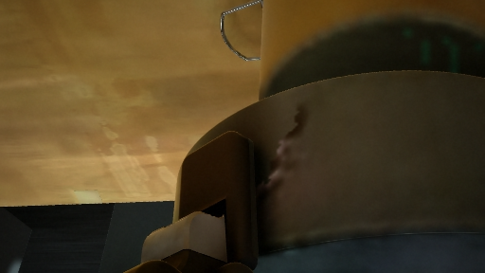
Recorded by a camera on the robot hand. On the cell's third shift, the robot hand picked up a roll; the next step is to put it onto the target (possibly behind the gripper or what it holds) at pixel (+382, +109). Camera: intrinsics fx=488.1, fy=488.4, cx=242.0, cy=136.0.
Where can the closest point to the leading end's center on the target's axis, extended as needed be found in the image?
(389, 159)
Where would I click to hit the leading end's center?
(361, 194)
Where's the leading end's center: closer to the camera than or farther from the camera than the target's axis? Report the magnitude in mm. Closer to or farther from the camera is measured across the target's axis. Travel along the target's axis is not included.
Farther, 23.2 mm
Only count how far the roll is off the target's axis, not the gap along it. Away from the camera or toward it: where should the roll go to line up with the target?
Toward it
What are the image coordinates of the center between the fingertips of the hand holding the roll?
(266, 175)
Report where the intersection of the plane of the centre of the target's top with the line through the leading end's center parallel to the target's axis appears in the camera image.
(357, 147)
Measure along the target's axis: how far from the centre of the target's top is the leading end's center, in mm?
21.6 mm
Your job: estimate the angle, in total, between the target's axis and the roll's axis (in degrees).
3°
